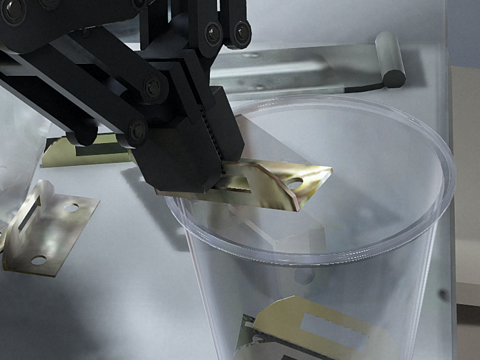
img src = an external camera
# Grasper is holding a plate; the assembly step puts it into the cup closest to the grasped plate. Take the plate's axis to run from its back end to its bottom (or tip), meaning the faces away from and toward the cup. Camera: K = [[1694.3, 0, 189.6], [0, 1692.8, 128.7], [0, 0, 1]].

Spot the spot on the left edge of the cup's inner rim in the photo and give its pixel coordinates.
(172, 176)
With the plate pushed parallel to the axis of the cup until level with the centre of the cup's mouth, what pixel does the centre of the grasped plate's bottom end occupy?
(245, 208)
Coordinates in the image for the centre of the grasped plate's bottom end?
(243, 183)
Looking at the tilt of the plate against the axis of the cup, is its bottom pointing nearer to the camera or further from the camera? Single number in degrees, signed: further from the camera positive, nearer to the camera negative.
-3
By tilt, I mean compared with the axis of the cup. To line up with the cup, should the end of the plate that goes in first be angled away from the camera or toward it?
away
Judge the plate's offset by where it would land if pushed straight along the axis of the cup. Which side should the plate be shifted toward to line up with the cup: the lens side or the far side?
the far side
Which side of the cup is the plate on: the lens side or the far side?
the lens side
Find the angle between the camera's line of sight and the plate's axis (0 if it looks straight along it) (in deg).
60°
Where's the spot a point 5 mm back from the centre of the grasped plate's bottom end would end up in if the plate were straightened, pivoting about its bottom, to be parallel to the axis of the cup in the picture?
(242, 166)
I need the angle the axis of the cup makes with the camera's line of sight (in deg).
56°
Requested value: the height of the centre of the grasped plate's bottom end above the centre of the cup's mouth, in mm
7 mm
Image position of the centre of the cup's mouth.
(308, 170)
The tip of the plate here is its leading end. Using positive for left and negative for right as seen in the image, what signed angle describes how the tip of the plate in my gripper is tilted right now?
-13°
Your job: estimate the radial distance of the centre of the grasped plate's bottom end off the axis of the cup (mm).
21 mm
